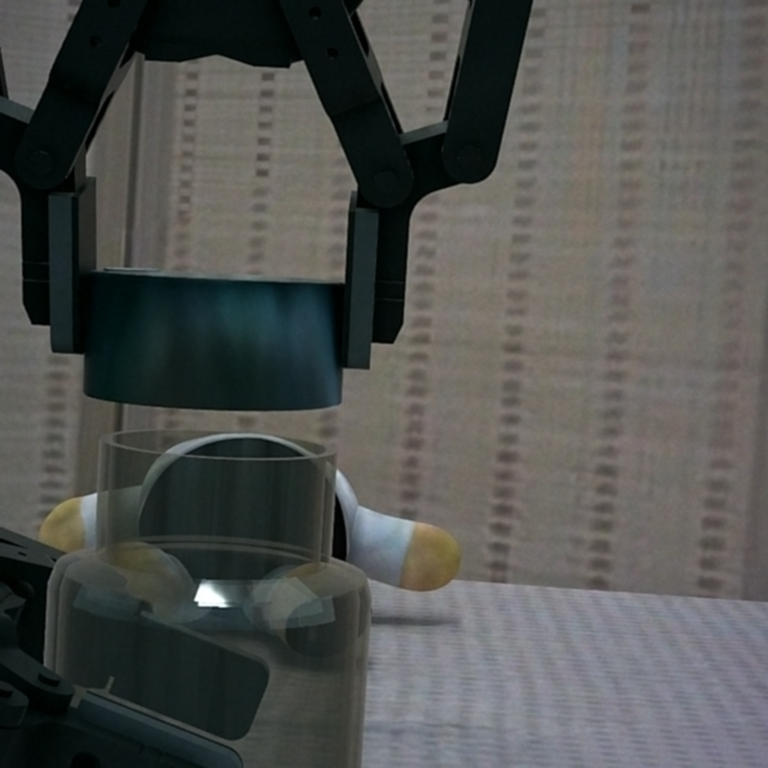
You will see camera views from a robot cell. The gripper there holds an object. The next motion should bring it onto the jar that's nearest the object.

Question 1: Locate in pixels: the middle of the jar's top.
(219, 443)
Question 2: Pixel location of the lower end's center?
(213, 397)
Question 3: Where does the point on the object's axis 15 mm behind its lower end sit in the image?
(215, 333)
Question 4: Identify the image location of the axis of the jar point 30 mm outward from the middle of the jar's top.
(227, 315)
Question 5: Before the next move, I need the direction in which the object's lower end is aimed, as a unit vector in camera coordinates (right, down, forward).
[-0.05, 1.00, 0.08]
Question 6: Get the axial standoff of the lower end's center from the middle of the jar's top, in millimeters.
10.7
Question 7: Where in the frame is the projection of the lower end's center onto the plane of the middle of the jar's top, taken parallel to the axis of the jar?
(210, 443)
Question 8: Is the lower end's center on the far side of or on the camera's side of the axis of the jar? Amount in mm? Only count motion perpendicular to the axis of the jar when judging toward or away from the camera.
1.3 mm to the camera's side
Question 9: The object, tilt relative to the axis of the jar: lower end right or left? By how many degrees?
1 degree right
